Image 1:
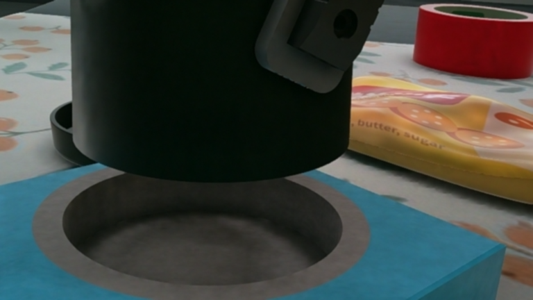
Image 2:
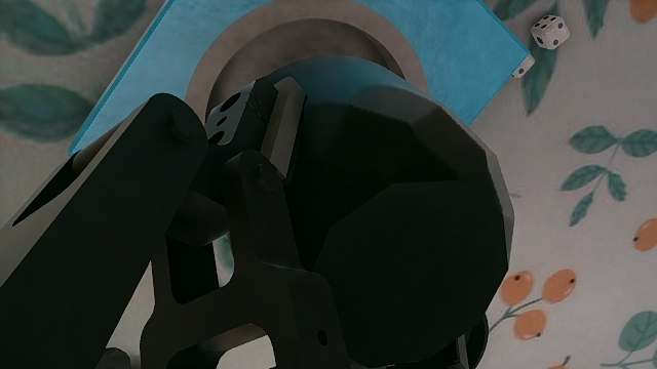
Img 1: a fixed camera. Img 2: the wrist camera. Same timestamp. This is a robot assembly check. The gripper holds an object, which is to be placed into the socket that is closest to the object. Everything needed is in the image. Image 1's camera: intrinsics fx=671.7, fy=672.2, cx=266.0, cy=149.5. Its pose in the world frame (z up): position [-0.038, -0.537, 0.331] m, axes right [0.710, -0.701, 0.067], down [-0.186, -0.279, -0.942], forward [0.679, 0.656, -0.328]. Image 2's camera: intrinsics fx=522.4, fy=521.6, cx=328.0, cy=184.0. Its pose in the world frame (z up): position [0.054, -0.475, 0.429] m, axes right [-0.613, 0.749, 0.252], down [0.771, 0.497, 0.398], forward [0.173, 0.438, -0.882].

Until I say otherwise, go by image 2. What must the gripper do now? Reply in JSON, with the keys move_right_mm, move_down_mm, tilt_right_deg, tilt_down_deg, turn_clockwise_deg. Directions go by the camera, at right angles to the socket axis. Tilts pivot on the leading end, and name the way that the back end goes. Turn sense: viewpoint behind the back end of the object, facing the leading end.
{"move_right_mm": -0.1, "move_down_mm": -7.8, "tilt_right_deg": -1, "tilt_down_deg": 1, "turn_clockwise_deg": 0}
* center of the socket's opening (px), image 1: (205, 213)
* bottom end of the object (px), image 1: (213, 130)
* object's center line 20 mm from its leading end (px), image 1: (214, 61)
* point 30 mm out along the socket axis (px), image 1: (209, 111)
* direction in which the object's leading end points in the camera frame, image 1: [-0.04, 0.94, 0.33]
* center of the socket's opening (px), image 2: (313, 128)
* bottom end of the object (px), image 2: (328, 170)
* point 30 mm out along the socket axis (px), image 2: (334, 156)
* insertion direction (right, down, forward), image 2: [-0.25, -0.40, 0.88]
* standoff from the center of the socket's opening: 22.2 mm
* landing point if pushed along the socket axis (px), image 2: (313, 148)
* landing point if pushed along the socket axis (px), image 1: (210, 202)
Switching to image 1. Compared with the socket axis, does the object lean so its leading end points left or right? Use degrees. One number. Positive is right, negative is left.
1.6
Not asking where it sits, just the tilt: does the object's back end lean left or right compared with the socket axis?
left
